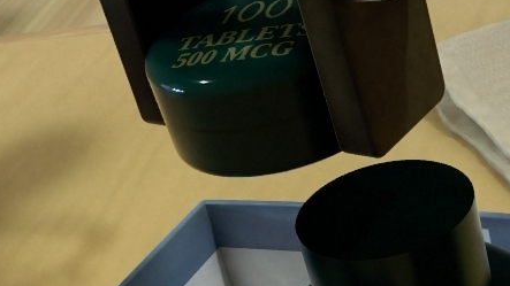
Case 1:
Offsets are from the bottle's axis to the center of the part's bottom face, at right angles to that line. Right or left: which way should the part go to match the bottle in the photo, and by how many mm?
Right, 12.0 mm
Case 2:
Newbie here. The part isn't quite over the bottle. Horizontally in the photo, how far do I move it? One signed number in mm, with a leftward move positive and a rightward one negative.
-12.0 mm
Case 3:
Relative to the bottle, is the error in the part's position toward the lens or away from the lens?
Away from the lens
